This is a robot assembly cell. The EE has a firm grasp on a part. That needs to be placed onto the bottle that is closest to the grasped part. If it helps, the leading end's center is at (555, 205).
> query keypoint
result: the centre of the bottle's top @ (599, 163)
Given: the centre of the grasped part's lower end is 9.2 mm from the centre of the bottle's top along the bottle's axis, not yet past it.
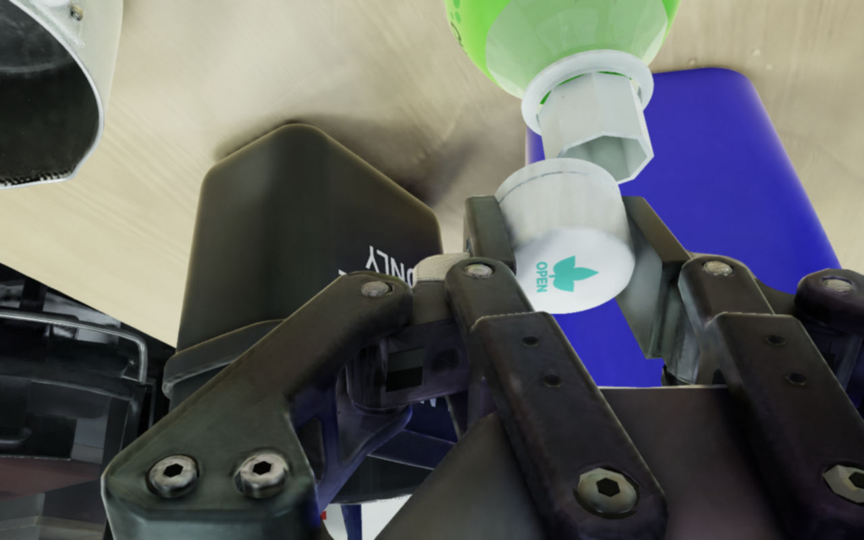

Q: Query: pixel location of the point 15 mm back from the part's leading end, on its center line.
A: (562, 254)

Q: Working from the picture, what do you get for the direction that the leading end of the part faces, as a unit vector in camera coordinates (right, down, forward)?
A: [0.00, -0.78, 0.63]

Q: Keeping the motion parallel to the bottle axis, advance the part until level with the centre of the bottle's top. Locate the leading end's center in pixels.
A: (549, 172)

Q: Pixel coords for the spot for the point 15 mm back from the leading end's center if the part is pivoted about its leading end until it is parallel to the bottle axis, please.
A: (564, 262)

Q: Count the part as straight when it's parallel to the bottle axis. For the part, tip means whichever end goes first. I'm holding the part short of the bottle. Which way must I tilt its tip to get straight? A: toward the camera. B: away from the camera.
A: A
